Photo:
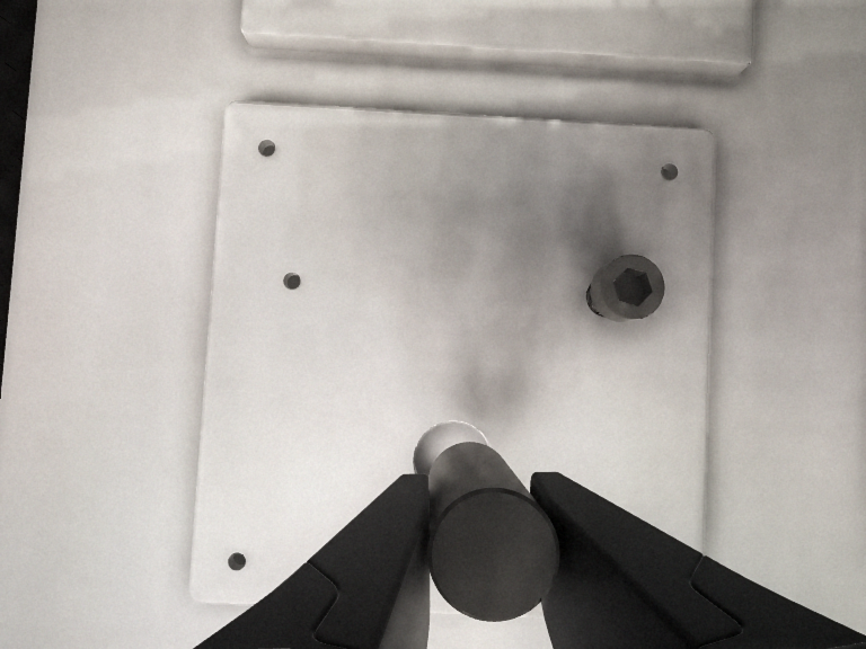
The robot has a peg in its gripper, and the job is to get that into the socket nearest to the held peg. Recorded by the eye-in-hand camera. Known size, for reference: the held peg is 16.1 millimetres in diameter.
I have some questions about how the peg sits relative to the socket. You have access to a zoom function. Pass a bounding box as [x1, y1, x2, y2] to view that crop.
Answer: [330, 350, 570, 590]
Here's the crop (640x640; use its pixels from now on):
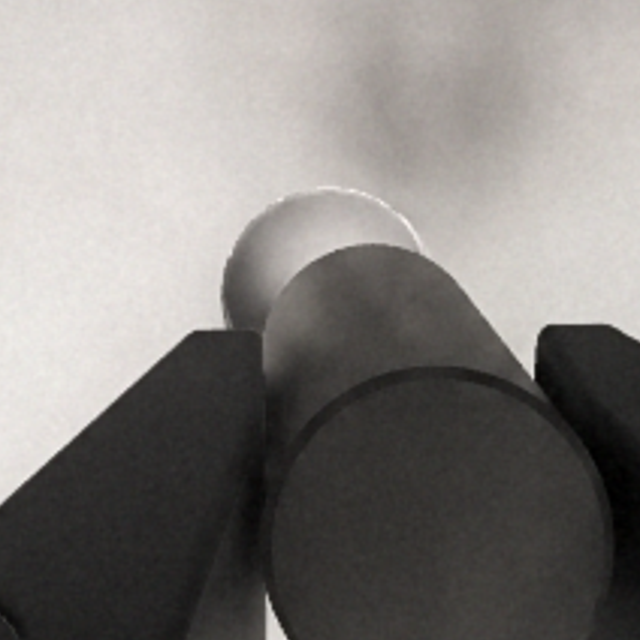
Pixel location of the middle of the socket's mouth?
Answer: [328, 294]
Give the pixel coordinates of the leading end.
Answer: [372, 355]
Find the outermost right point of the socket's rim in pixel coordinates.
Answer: [435, 294]
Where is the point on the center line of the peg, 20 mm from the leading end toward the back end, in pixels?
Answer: [392, 412]
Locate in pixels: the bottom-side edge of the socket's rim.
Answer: [328, 402]
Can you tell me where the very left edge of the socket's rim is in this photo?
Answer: [222, 295]
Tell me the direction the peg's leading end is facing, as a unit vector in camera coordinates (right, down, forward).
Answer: [-0.01, 0.06, 1.00]
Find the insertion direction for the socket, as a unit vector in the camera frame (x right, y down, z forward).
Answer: [-0.02, 0.06, 1.00]
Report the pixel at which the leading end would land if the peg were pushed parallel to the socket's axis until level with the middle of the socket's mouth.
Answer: [357, 319]
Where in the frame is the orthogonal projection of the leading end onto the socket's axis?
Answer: [340, 326]
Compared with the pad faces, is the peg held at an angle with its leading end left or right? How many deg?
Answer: 1° right
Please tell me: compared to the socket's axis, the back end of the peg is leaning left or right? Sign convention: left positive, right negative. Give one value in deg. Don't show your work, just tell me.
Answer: 1
